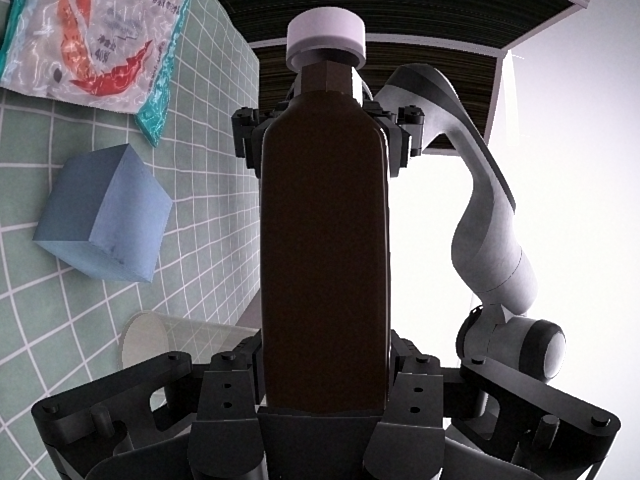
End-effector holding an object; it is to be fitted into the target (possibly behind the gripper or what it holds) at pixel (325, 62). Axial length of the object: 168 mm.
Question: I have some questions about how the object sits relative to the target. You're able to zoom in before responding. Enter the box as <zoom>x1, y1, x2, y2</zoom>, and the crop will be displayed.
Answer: <zoom>110, 0, 440, 330</zoom>
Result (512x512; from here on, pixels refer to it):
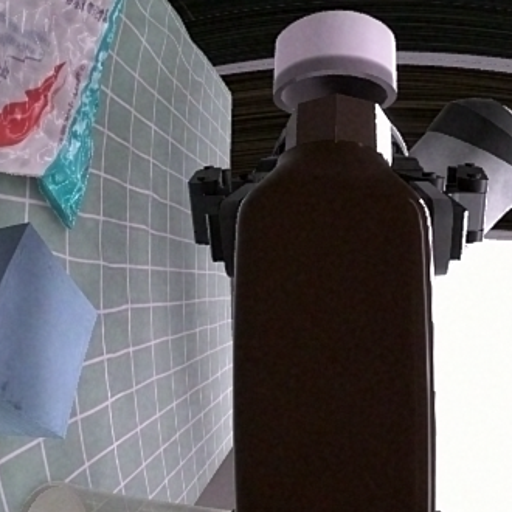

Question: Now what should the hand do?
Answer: Swing the object's tail end 13 deg away from the camera, pivoting on its leading end. Then push it straight in.

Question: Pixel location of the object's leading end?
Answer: x=337, y=122

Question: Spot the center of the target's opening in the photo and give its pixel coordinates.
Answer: x=334, y=96

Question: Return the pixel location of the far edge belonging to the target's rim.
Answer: x=334, y=114

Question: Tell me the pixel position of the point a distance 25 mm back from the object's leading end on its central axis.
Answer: x=338, y=195

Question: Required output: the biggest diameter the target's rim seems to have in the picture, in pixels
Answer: 107

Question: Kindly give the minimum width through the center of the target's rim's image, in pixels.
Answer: 40

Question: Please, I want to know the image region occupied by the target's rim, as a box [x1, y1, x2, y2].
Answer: [281, 74, 387, 114]

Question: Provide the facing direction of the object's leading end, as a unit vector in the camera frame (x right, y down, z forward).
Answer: [0.01, -1.00, 0.02]

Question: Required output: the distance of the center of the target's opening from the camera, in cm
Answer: 14.2 cm

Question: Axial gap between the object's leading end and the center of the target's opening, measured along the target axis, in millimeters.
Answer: 8.8 mm

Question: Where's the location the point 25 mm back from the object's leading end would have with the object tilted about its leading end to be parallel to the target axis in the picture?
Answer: x=339, y=201

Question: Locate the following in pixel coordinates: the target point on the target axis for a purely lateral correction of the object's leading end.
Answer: x=334, y=122

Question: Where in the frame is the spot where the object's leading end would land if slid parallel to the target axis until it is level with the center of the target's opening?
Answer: x=337, y=97
